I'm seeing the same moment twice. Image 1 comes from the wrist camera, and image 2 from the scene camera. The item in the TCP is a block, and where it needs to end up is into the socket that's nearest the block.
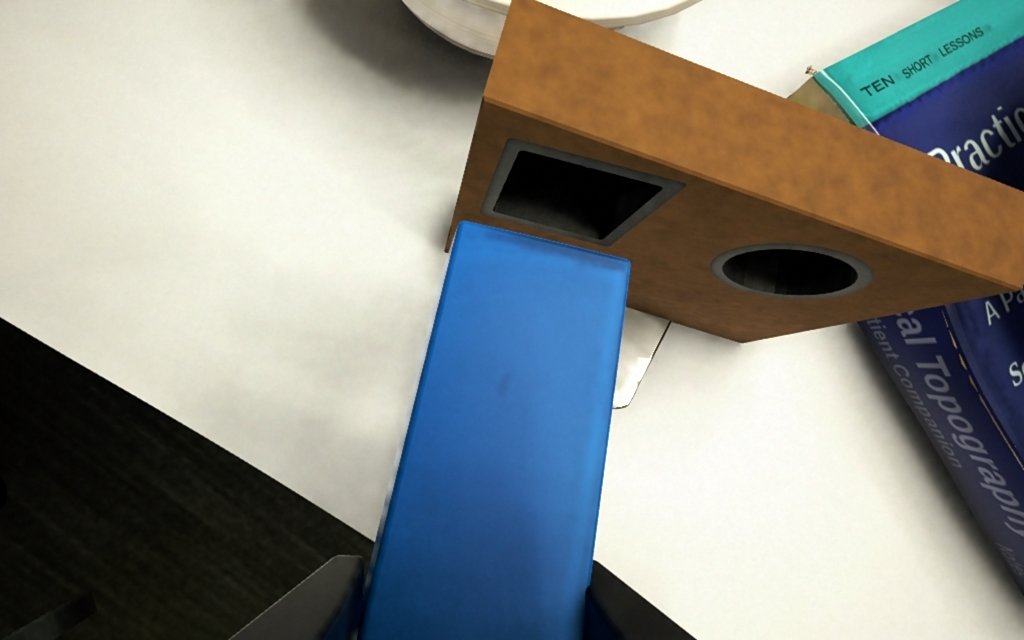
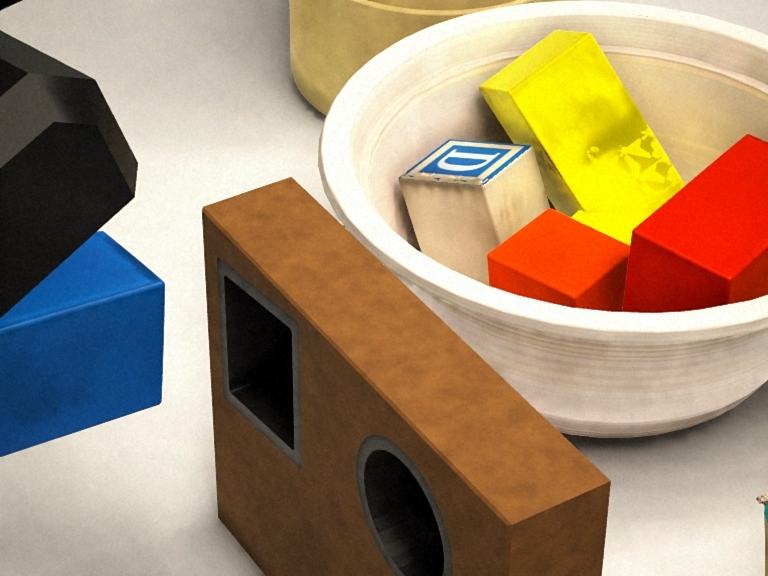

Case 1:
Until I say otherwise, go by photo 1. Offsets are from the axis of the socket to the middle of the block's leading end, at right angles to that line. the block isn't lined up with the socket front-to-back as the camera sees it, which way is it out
forward, toward the camera

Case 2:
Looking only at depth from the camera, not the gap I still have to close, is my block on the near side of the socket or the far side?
It's on the near side.

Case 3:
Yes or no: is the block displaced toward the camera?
Yes

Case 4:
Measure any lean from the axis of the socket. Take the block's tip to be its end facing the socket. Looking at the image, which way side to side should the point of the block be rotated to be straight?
Right

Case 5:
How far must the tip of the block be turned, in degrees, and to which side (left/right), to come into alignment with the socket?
3 degrees, right

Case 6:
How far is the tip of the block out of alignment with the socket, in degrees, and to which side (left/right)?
3 degrees, left

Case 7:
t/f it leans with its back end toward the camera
true

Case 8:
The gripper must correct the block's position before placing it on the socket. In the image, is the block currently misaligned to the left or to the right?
To the left
